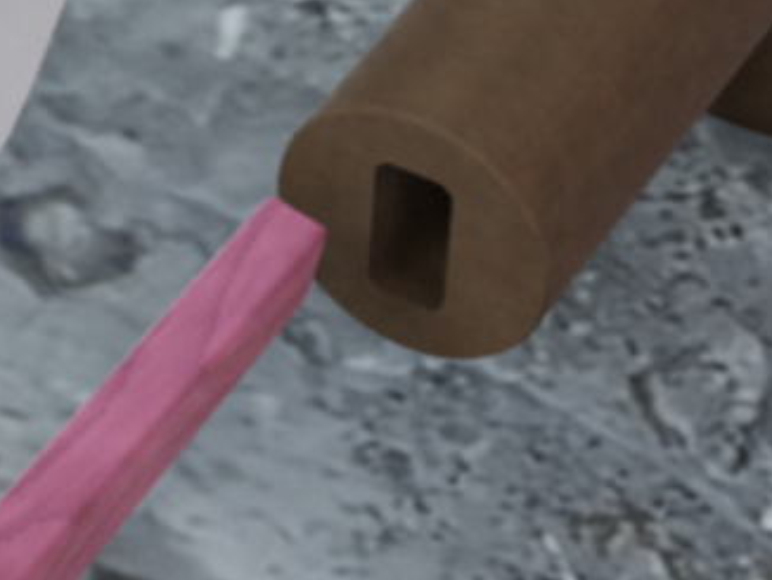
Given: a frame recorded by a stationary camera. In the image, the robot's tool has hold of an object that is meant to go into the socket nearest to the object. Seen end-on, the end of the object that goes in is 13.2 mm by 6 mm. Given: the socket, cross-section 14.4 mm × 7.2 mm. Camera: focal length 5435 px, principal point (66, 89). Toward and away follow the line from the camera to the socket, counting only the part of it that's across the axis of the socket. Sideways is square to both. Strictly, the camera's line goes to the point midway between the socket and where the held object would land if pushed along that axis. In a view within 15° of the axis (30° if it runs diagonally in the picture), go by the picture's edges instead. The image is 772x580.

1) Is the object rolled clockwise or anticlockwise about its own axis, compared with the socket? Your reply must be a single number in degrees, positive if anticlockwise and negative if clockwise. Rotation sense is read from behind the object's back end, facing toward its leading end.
-11.6
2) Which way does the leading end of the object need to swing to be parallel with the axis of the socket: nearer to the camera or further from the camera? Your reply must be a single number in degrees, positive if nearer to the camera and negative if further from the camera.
-0.1
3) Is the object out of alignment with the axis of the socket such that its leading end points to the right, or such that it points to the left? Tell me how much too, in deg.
0.1° right
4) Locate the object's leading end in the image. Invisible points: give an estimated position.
(289, 244)
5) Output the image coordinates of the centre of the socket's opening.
(409, 237)
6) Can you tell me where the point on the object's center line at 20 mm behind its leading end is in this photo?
(166, 390)
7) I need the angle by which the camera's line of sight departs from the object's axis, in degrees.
49.7
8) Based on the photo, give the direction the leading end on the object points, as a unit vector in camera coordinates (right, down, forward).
[0.52, -0.56, 0.64]
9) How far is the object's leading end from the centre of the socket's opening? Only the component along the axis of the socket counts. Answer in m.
0.009 m
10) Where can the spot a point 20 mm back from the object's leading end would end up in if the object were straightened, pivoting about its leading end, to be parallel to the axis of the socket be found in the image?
(166, 390)
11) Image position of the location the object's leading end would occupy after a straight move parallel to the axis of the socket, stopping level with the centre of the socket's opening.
(341, 183)
